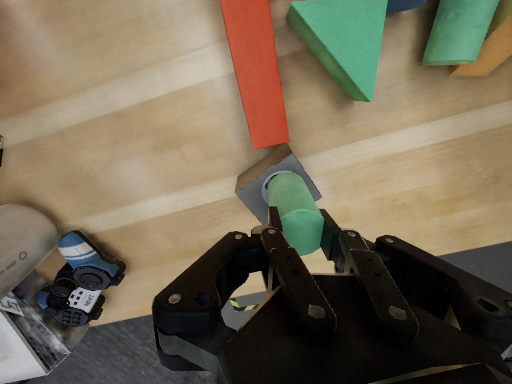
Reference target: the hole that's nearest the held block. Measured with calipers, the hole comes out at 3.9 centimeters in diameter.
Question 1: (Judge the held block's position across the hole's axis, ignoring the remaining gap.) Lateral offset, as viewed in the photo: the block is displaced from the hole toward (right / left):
Right
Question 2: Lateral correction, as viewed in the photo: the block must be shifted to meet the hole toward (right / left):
Left
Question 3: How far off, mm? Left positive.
-3.6 mm
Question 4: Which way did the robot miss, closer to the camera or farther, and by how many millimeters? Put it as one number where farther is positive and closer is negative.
-1.9 mm
